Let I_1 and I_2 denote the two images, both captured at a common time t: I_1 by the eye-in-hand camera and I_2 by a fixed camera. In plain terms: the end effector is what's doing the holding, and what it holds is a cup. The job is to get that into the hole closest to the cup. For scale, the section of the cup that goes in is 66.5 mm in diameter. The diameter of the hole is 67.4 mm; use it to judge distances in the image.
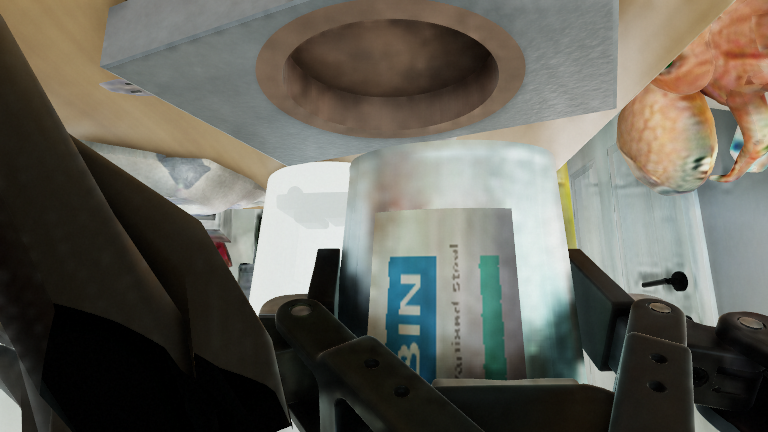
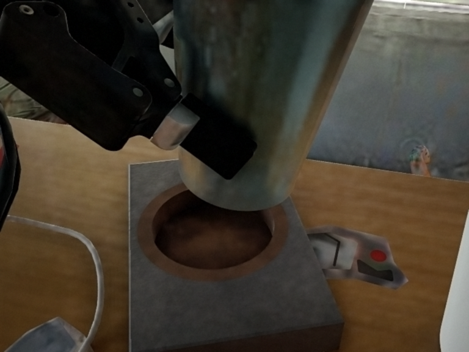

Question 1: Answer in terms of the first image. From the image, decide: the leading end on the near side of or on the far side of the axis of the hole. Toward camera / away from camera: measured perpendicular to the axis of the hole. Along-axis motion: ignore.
Far side
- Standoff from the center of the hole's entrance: 23.1 mm
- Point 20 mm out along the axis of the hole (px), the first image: (390, 145)
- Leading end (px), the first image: (449, 164)
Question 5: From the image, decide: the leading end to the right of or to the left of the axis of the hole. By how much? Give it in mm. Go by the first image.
18.5 mm right
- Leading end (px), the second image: (237, 171)
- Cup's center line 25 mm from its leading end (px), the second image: (244, 133)
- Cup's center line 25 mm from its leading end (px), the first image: (451, 241)
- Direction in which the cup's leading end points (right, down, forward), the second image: [-0.14, 0.77, 0.62]
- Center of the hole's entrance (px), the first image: (390, 86)
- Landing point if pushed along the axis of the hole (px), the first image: (447, 99)
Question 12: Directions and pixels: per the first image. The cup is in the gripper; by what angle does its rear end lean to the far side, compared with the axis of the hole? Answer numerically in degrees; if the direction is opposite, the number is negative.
9
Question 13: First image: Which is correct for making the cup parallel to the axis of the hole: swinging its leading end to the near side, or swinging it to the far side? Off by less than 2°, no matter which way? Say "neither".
Far side
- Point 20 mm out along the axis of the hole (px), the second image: (212, 194)
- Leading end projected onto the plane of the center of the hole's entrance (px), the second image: (237, 203)
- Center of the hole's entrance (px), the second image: (213, 222)
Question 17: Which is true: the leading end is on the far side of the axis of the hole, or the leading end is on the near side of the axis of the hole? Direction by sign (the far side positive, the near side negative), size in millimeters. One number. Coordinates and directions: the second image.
16.1
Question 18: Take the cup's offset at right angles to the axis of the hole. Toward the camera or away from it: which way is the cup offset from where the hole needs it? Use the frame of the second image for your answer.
Away
